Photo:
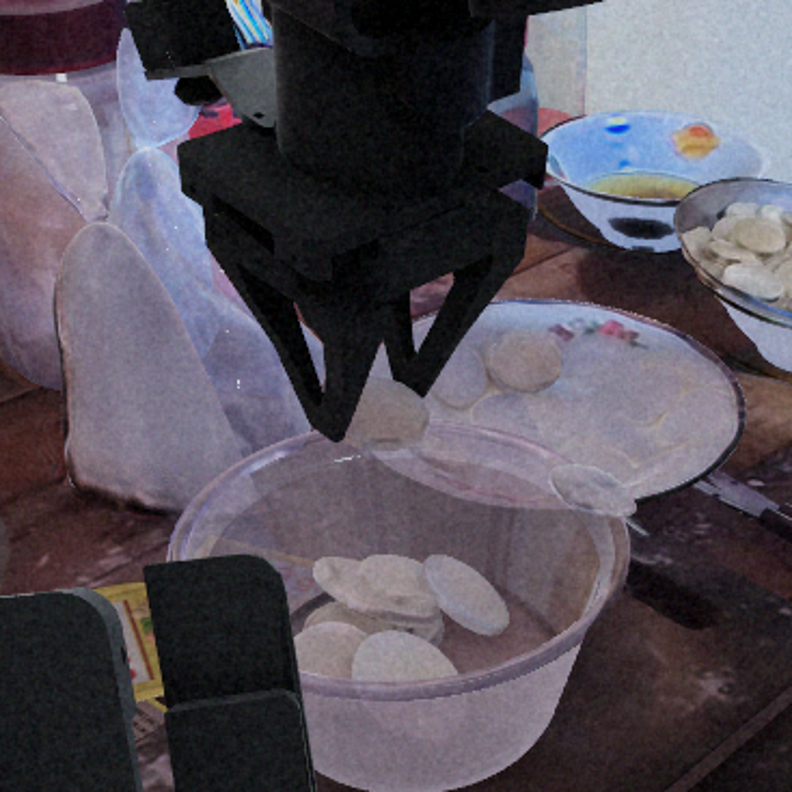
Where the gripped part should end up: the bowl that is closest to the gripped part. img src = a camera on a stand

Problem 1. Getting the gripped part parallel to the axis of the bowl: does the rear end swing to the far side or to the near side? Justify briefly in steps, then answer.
If it were straight, the gripped part would be seen about 59° from end-on
It's seen about 51° from end-on
Its rear end leans 59 - 51 = 8° to the near side, so its bottom points to the far side
So: Far side

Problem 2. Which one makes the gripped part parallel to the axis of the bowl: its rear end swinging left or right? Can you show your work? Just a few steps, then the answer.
Bottom at [373, 418]
10 mm back along its center line: [375, 396]
If it were straight, that would be at [370, 394]
The difference has a component of 4.0 px right
At about 2.78 px/mm, that's 4.0 / 2.78 = 1.4 mm
Its rear end leans asin(1.4 / 10) = 8° that way, so its bottom points left
So: Left

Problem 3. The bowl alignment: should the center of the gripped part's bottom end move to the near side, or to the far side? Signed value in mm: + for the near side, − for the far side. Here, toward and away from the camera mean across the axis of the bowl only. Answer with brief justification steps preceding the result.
Bottom at [373, 418], bowl at [403, 537]
Gap along the axis ≈ 49.6 mm
Pushed straight in, it lands at [383, 527]
Its miss has a component of 10.9 px to the far side
Scale that way ≈ 1.49 px/mm
Offset = 10.9 / 1.49 = 7.3 mm
So: 7.3
